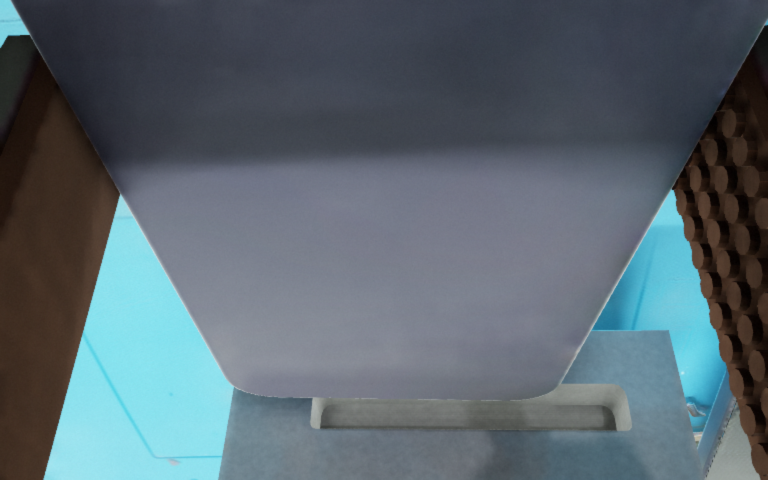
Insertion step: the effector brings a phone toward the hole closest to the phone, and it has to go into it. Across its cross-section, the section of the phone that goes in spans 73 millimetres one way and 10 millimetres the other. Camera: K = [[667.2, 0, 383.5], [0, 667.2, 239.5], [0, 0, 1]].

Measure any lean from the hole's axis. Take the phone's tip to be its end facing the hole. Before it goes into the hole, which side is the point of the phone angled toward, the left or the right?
It's angled toward the left.
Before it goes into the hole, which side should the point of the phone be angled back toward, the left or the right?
It should be angled back toward the right.
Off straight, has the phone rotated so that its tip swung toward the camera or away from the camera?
Away from the camera
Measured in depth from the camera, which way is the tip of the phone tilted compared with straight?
Away from the camera
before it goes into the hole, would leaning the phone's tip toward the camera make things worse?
no
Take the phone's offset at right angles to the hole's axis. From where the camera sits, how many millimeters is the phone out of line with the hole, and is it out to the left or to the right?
17.2 mm, to the left
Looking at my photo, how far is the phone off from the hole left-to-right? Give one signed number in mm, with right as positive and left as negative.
-17.2 mm
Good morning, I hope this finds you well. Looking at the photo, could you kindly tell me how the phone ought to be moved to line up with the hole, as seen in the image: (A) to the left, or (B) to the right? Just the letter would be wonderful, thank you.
B
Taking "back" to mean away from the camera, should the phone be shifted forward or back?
forward
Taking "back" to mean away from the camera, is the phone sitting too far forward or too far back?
too far back
